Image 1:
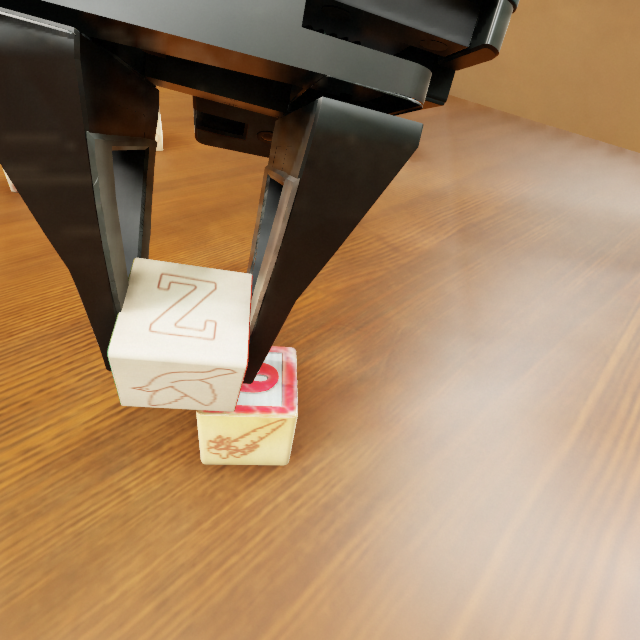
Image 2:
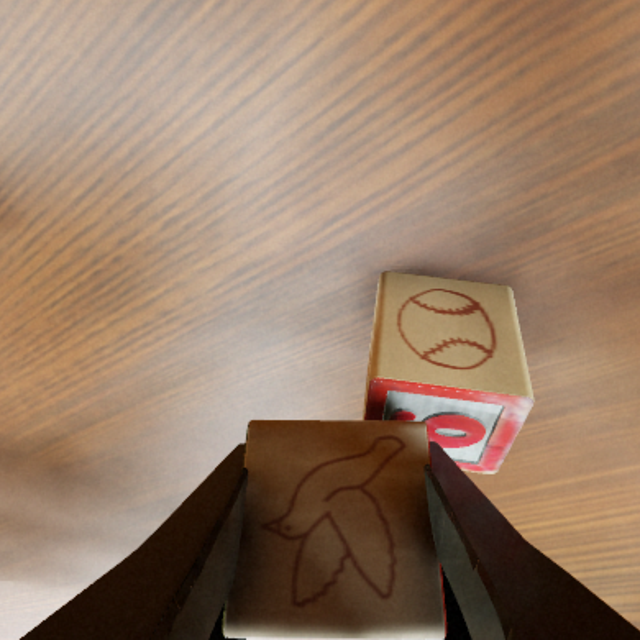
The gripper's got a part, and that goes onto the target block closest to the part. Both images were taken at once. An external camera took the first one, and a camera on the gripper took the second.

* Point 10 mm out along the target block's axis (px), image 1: (251, 355)
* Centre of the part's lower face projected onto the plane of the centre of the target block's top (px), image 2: (341, 419)
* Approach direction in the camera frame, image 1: [-0.15, 0.74, 0.66]
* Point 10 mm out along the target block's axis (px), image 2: (440, 481)
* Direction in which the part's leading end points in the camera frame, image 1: [-0.27, 0.57, 0.77]
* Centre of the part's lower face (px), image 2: (338, 443)
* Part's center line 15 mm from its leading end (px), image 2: (337, 532)
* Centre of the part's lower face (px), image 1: (186, 364)

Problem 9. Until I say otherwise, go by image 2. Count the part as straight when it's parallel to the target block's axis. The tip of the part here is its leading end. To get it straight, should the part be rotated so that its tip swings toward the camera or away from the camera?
Away from the camera

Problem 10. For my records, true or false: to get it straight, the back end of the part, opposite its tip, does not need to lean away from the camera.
True
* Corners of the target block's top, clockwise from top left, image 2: (369, 377), (538, 399), (496, 476), (357, 457)

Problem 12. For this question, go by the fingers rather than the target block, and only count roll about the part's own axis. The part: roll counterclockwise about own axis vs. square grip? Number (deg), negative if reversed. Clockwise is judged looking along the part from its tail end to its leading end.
0.3

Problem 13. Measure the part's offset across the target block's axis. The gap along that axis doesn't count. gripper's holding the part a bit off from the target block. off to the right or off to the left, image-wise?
to the left

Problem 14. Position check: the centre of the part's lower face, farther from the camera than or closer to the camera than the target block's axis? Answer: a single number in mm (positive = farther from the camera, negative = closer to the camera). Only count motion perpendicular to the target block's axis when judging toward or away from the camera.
-1.0

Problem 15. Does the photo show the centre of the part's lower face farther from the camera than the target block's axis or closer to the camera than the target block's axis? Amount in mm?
1.0 mm closer
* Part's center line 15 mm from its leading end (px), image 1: (187, 338)
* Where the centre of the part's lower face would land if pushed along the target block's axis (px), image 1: (187, 375)
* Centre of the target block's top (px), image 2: (438, 431)
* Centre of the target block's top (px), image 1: (250, 376)

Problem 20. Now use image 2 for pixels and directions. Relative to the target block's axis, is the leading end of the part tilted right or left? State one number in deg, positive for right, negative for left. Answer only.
-5.9

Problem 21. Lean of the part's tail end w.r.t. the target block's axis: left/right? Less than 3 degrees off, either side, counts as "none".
Right
